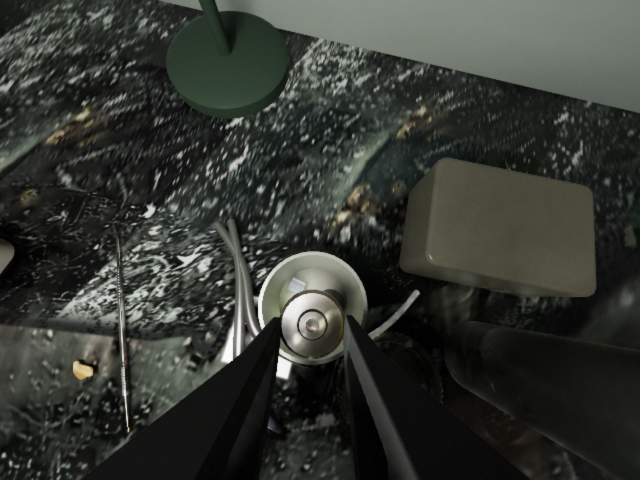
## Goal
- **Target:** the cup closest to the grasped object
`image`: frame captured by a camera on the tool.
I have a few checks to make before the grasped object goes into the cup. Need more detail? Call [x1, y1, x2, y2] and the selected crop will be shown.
[160, 210, 430, 480]
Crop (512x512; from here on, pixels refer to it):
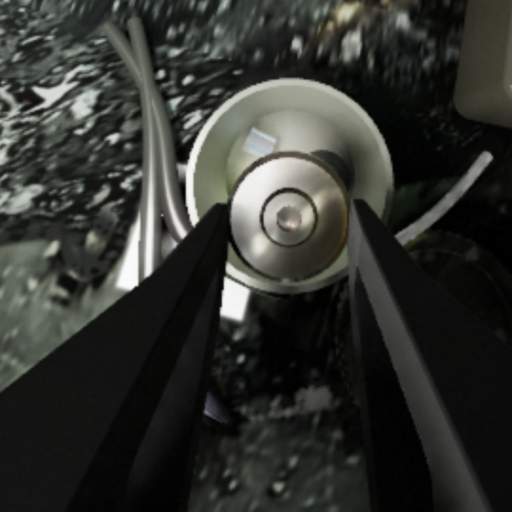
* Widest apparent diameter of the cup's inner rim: 201 px
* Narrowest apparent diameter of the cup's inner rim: 193 px
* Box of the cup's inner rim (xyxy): [193, 85, 385, 285]
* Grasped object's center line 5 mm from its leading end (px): [289, 216]
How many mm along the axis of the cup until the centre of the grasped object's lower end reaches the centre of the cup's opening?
Can't tell exactly when looking along the axis: about 4 to 19 mm. A look from the side would help.
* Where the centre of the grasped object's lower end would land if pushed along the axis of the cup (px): [289, 206]
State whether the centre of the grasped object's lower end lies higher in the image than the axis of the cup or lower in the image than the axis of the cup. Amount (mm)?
7 mm lower
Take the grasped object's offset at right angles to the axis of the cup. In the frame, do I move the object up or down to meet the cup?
up
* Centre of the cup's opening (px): [290, 180]
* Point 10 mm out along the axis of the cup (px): [290, 182]
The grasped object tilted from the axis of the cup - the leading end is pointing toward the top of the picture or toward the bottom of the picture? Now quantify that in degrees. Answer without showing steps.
6° up
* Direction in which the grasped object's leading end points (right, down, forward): [-0.02, 0.12, 0.99]
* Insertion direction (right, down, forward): [-0.03, 0.22, 0.98]
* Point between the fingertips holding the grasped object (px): [288, 221]
